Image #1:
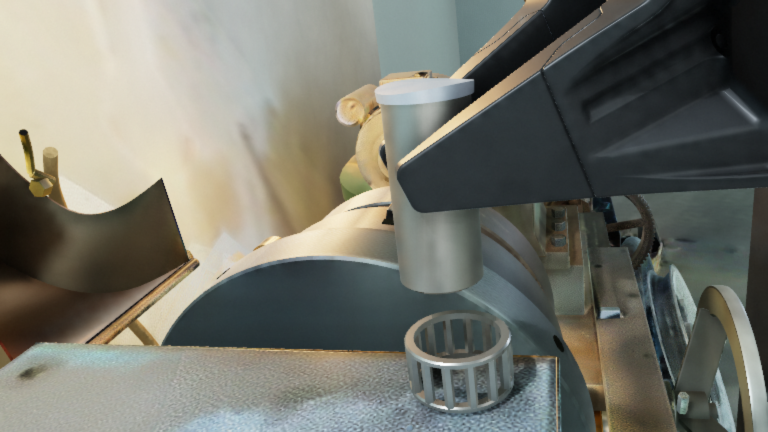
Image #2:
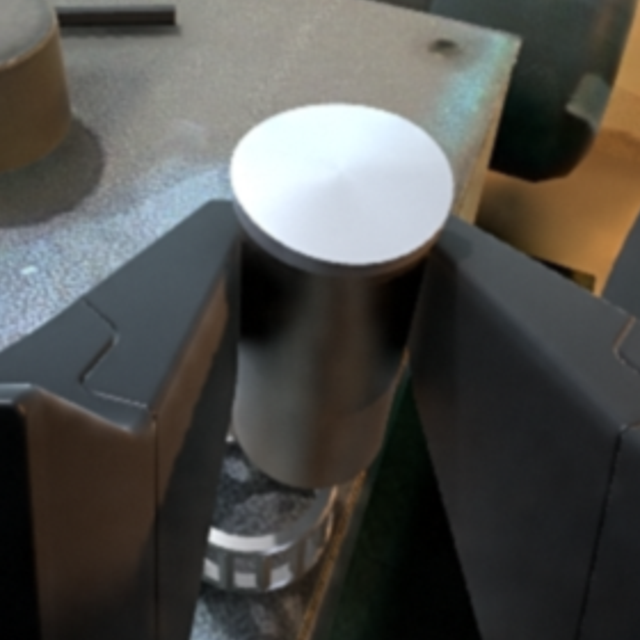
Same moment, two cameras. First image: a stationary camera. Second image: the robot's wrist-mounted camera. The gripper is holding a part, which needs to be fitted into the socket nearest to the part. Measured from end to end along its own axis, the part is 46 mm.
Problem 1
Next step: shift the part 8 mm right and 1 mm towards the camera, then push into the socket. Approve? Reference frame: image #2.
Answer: Not yet. That move goes the wrong way. Move the part 8 mm left and 1 mm towards the camera. Then push it straight in.
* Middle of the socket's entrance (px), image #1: (456,334)
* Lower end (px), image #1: (441,277)
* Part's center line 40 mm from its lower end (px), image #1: (426,109)
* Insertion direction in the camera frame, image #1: [0.12, 0.94, 0.33]
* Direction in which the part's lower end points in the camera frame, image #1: [0.11, 0.94, 0.31]
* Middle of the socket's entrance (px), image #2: (248,463)
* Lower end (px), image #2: (308,417)
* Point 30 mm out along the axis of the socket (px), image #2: (249,336)
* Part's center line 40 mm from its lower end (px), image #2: (335,212)
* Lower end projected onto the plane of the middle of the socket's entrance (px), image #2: (304,461)
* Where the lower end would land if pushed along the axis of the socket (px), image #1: (446,319)
